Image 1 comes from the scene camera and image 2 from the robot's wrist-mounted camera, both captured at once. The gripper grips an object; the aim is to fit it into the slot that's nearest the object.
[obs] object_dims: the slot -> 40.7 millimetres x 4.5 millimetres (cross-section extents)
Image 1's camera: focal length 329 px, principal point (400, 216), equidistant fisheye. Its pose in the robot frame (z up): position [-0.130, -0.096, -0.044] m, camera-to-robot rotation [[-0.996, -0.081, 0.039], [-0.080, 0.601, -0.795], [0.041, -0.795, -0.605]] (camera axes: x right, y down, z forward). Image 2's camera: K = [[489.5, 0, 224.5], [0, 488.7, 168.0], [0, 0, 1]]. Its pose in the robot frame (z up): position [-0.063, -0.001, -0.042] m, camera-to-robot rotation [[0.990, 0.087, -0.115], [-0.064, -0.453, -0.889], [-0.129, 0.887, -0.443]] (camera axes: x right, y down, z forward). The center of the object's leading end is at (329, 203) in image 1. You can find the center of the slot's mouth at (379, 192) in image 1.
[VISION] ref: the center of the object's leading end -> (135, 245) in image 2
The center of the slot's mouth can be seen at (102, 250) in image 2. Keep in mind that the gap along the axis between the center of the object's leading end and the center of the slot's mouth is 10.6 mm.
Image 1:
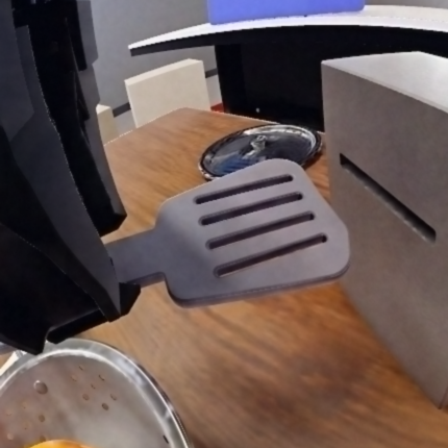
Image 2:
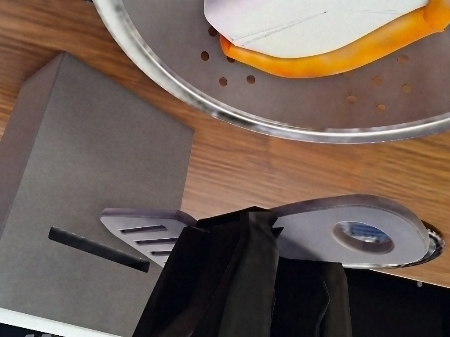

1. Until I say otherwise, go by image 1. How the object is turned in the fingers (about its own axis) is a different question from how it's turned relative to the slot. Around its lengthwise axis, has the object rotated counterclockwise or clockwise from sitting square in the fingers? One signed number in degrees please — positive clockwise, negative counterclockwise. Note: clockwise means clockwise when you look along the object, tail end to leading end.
9
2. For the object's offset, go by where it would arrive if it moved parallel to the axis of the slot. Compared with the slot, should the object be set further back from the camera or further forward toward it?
Further forward
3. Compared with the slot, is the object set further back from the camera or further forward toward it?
Further back
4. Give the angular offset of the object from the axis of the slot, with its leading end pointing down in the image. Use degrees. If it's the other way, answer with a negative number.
4
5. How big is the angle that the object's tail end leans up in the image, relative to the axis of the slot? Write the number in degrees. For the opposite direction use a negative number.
4
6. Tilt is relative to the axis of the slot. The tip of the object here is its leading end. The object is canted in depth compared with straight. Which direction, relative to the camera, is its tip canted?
Away from the camera
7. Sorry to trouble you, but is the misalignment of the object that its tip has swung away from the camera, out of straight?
Yes
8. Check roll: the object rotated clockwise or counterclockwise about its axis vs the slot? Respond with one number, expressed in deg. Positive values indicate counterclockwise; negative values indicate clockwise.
-13
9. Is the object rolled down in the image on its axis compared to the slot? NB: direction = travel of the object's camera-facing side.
Yes
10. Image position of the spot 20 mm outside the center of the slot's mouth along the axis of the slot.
(300, 220)
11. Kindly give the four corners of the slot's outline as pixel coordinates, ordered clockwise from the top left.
(339, 151), (436, 231), (434, 248), (340, 166)
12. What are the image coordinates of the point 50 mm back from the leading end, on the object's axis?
(120, 264)
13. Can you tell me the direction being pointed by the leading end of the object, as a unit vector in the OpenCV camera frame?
[0.79, -0.26, 0.55]
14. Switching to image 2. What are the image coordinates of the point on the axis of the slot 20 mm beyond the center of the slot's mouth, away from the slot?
(137, 243)
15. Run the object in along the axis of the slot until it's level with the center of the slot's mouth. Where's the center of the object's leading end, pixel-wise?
(117, 249)
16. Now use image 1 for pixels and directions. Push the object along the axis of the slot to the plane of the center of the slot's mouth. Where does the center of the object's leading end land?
(367, 190)
